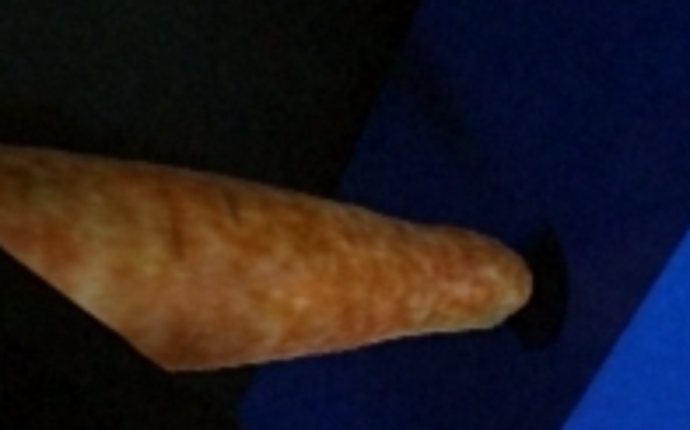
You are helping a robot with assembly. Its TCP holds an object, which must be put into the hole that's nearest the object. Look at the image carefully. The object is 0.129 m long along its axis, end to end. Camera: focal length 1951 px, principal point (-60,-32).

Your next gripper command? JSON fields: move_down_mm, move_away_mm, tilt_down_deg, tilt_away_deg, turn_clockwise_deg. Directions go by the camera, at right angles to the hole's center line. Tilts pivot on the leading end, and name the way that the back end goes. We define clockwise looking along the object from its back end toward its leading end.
{"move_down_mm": 0.0, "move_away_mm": 1.7, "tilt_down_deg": 0, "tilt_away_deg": 6, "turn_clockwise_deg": 0}
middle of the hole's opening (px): (533,281)
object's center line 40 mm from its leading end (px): (149,272)
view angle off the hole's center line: 62 deg
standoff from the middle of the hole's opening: 1.4 mm
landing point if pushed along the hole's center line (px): (541,281)
